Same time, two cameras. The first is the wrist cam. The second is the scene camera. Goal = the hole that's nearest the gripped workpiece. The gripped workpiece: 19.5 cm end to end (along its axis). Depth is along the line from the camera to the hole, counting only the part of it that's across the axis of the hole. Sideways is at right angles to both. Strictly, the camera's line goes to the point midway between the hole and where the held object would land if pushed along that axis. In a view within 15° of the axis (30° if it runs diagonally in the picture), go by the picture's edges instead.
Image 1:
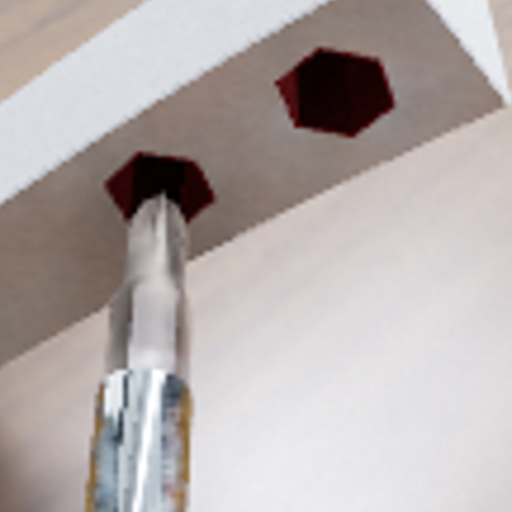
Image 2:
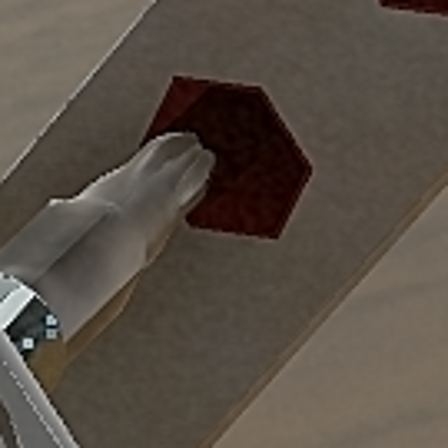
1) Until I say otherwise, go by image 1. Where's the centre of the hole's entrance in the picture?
[160, 191]
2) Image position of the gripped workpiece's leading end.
[161, 201]
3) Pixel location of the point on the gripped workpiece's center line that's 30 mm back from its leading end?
[141, 448]
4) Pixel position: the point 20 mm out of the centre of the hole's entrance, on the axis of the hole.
[148, 338]
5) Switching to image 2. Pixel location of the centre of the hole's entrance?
[226, 157]
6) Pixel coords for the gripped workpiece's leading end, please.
[194, 152]
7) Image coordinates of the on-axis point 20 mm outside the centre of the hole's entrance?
[71, 305]
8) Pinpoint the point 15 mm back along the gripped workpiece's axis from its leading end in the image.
[78, 263]
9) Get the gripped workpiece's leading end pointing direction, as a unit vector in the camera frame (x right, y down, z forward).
[0.46, -0.42, 0.78]
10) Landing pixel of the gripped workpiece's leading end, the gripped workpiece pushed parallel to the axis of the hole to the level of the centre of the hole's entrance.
[222, 126]
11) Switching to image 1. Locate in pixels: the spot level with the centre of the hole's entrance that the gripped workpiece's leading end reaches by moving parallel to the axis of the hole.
[162, 176]
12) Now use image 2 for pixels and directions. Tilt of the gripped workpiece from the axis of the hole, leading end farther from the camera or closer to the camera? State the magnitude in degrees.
0°
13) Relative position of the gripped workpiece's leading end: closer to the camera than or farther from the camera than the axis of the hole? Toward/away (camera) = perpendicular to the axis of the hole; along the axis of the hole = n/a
Closer
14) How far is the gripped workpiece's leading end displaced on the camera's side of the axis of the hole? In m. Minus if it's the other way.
0.0015
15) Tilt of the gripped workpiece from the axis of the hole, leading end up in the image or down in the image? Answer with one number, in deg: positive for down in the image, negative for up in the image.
0
